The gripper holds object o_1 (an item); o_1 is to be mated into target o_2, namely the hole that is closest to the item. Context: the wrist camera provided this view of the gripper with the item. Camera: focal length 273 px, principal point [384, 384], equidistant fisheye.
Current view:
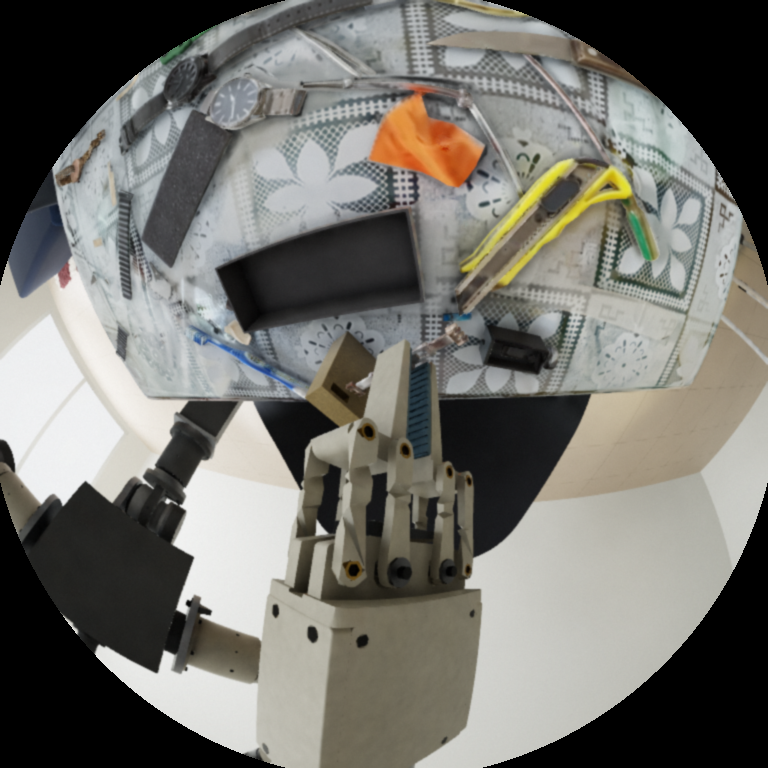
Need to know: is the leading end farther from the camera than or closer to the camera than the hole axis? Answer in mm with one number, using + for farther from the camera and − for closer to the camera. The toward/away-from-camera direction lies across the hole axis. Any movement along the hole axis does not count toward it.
-2
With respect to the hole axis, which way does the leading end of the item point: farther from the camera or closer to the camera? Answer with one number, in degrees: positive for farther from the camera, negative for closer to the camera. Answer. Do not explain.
+5
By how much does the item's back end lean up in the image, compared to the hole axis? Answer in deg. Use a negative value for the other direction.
-1
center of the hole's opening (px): [340, 392]
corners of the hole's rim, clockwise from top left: [333, 381], [349, 396], [347, 403], [330, 389]
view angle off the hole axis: 51°
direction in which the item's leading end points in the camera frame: [-0.73, 0.37, 0.58]
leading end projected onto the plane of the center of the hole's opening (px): [341, 397]
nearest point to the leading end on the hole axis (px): [351, 385]
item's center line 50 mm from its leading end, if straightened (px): [414, 354]
